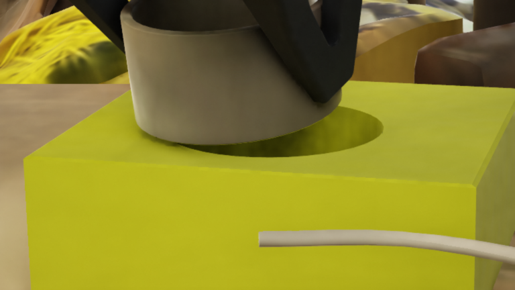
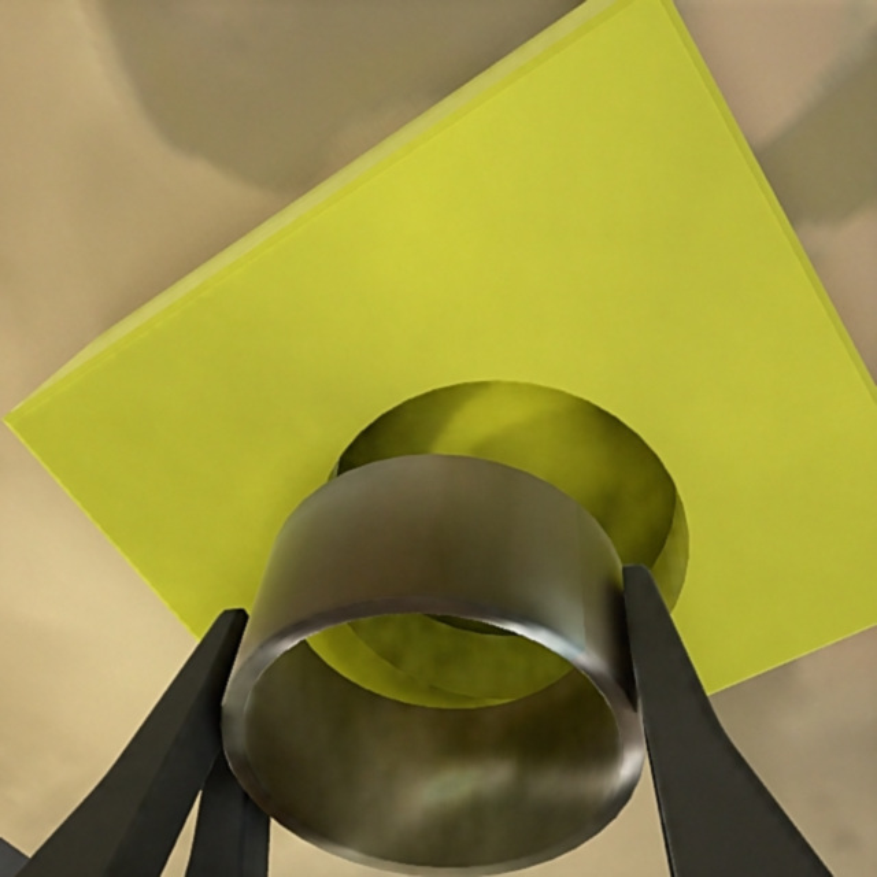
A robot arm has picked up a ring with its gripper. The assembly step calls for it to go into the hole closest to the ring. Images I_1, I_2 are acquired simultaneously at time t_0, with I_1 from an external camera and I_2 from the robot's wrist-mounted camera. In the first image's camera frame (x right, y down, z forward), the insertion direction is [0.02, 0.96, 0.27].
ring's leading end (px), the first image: (238, 105)
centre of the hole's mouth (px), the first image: (274, 127)
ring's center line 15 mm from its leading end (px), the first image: (232, 52)
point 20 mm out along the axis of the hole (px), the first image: (273, 53)
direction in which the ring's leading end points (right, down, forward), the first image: [0.11, 0.92, 0.37]
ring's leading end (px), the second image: (444, 599)
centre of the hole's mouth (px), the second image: (498, 552)
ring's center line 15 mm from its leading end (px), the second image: (437, 672)
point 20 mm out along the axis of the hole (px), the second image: (492, 629)
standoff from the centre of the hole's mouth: 0.0055 m
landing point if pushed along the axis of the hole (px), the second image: (448, 579)
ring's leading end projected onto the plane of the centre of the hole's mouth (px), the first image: (239, 125)

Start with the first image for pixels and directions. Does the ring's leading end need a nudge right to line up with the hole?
yes

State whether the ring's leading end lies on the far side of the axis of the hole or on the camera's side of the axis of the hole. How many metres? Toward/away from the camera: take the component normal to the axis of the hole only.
0.0025 m to the far side

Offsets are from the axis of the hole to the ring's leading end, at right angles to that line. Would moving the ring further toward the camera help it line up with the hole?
Yes

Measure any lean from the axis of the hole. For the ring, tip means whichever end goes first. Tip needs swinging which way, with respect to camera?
Toward the camera.

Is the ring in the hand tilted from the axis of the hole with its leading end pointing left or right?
right

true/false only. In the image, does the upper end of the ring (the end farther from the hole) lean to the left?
true

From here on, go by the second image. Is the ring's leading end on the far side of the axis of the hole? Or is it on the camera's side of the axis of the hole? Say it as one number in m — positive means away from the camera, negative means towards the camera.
0.0063

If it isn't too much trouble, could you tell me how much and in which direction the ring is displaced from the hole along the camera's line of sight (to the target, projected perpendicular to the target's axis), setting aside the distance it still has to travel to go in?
6.3 mm away from the camera
